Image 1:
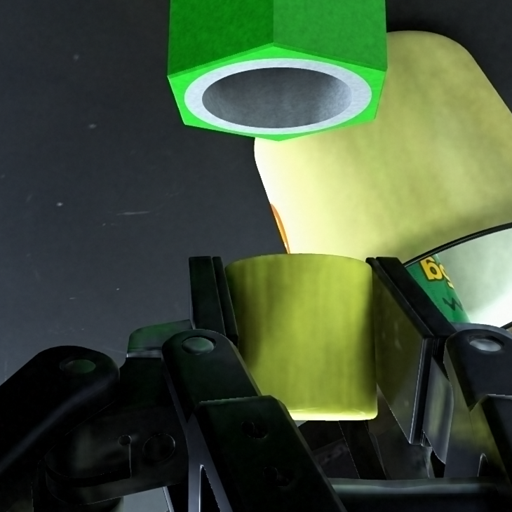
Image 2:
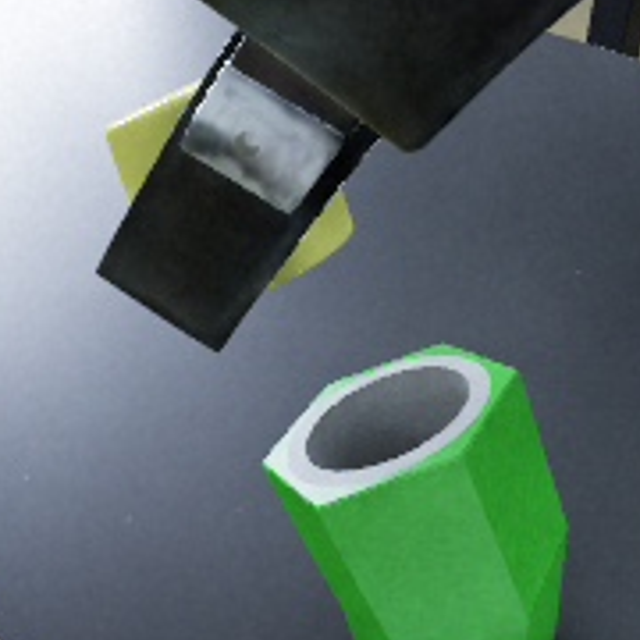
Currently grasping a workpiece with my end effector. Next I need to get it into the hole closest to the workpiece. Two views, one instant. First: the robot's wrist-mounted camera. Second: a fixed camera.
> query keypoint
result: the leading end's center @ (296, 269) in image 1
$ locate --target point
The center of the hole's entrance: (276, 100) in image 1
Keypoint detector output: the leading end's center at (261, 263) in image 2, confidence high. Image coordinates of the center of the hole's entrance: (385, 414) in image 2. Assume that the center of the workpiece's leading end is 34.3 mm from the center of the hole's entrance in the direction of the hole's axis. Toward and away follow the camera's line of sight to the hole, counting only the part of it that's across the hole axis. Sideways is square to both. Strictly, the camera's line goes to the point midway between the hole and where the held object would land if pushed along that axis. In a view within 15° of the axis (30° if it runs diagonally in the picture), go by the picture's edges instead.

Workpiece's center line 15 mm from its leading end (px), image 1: (298, 342)
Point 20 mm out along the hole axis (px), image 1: (276, 191)
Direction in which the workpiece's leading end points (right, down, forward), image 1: [0.03, -0.96, 0.28]
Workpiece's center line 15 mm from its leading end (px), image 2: (229, 174)
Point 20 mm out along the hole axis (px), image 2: (346, 314)
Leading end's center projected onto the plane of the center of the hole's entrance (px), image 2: (338, 443)
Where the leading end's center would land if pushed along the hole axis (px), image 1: (295, 116)
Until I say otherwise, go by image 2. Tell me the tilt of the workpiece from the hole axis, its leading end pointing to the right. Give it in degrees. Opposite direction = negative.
0
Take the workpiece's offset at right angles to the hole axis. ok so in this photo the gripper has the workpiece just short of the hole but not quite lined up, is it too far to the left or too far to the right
too far to the left
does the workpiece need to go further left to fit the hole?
no
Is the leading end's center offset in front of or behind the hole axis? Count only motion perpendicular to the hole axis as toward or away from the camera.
In front
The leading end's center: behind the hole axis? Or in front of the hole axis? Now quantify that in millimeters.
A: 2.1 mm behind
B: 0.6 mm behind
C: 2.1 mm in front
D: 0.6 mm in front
C
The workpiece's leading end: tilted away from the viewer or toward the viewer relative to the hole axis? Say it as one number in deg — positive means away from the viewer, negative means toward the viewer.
1
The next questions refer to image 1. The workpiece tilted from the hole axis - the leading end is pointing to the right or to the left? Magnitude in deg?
1 degree left
